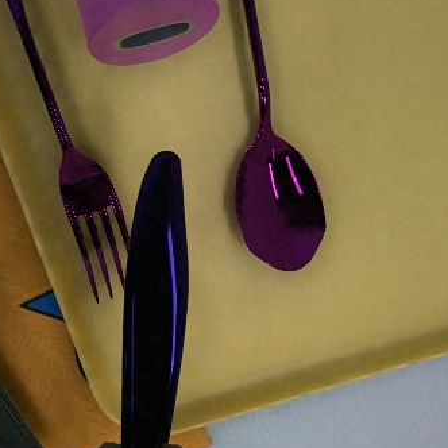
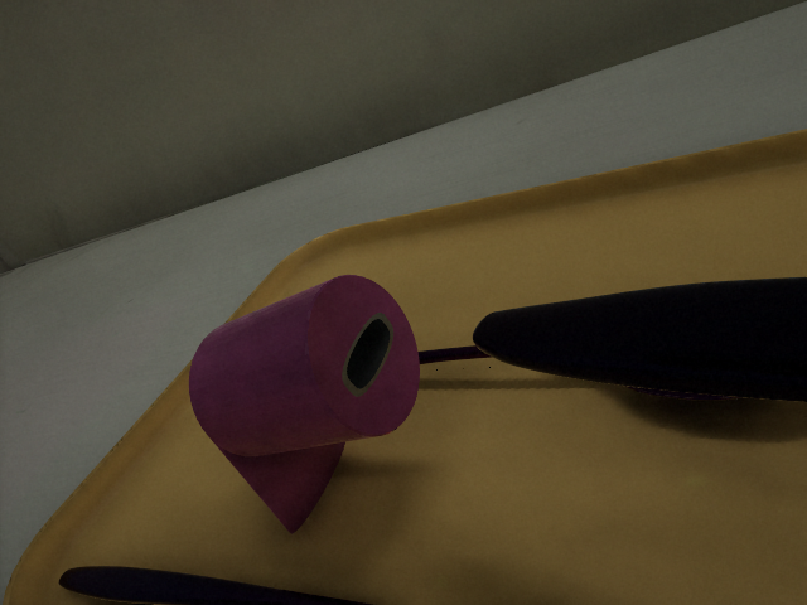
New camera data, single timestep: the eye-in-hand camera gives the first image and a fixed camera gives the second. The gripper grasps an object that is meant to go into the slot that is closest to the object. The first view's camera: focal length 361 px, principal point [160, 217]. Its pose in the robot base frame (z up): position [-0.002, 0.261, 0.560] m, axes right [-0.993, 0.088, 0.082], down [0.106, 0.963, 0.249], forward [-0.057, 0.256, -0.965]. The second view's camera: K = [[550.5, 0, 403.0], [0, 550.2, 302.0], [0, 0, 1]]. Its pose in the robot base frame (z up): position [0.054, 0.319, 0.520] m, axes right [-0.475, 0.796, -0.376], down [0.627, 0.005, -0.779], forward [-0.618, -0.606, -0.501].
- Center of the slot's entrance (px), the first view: [154, 35]
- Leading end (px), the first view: [167, 150]
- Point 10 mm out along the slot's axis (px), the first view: [164, 71]
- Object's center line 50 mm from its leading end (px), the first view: [153, 328]
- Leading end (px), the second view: [478, 330]
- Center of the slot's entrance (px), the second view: [369, 352]
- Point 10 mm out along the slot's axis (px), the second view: [403, 342]
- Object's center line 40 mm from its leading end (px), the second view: [707, 334]
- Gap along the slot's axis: 31.1 mm
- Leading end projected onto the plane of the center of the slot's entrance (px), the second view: [357, 364]
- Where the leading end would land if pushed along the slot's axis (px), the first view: [136, 38]
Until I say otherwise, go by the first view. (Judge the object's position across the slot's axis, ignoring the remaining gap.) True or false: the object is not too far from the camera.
True
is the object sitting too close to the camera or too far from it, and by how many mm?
too close to the camera, 1.9 mm
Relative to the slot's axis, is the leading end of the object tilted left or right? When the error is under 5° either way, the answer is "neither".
Right
